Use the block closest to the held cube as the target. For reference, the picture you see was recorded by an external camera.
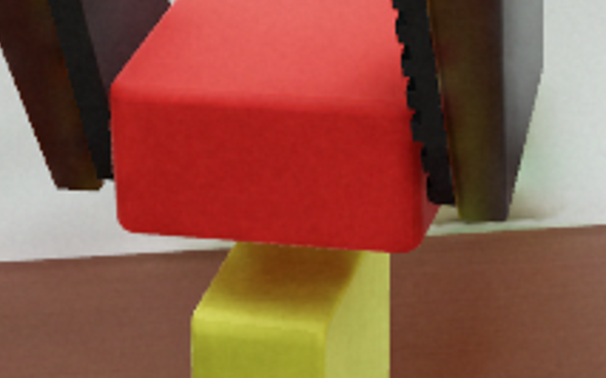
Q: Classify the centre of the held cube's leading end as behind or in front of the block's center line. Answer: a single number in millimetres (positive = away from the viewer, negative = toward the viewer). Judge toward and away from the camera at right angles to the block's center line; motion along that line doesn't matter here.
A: 2.3
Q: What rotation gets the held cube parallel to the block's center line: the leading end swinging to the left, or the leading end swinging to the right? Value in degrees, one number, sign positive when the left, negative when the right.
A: 1
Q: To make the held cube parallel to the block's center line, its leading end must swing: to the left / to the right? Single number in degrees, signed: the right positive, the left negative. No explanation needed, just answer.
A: -1
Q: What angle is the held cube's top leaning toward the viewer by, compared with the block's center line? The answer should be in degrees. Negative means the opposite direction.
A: -1
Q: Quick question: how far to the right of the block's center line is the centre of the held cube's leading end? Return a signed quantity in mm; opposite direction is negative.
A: 1.0
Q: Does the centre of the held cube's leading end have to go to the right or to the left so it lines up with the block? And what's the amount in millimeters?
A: 1.0 mm left
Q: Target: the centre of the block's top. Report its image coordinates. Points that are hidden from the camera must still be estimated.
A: x=293, y=255
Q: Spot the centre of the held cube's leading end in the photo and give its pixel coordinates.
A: x=302, y=182
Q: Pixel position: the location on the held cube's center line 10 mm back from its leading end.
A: x=298, y=86
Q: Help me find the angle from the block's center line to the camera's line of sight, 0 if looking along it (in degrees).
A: 63
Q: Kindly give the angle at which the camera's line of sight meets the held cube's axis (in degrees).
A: 65
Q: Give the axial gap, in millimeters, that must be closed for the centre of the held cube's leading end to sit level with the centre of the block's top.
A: 6.7 mm
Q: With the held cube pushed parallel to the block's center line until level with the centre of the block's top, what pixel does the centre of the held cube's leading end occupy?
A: x=303, y=244
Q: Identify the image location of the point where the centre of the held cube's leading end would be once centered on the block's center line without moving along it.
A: x=291, y=192
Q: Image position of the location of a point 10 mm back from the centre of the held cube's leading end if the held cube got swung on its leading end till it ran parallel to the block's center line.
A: x=300, y=87
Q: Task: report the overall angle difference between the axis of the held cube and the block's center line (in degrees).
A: 1
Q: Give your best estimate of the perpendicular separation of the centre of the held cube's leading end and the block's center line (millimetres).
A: 2.5
